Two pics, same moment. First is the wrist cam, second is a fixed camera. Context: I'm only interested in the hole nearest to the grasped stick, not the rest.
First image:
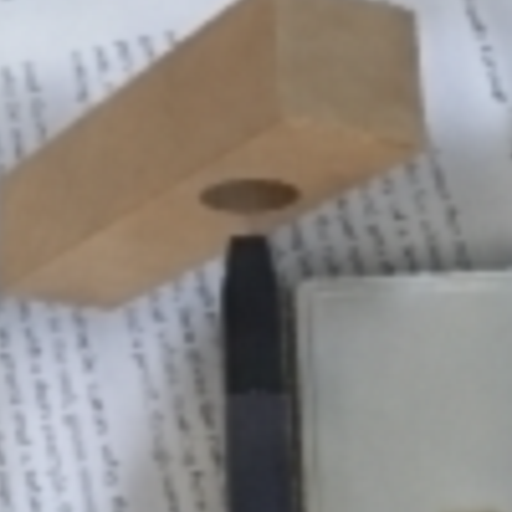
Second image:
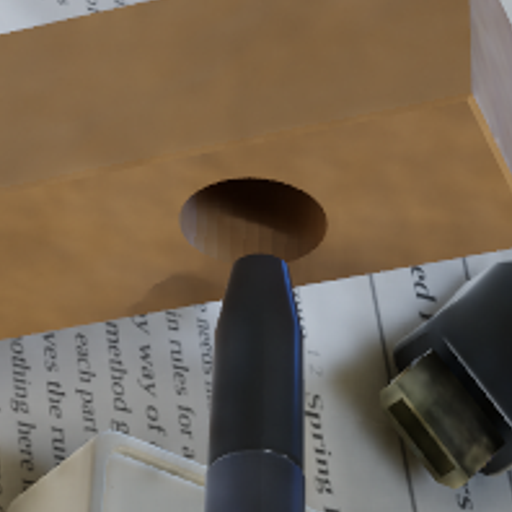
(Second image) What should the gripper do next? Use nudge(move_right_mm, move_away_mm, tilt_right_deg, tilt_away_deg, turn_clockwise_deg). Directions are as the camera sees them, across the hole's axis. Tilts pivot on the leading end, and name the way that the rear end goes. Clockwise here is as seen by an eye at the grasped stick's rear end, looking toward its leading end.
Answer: nudge(-0.8, 1.9, -1, 0, 0)
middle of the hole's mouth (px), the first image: (249, 196)
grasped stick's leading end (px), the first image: (247, 232)
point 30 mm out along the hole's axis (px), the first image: (258, 426)
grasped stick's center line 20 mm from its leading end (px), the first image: (255, 387)
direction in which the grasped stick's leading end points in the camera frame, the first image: [-0.04, -0.93, 0.37]
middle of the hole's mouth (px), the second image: (253, 223)
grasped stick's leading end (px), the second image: (260, 261)
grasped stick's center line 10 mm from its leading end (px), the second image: (258, 357)
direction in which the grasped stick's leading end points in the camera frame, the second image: [0.08, -0.77, 0.63]
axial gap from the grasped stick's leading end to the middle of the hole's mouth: 5.5 mm
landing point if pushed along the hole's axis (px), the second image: (262, 210)
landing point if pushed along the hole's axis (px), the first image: (245, 191)
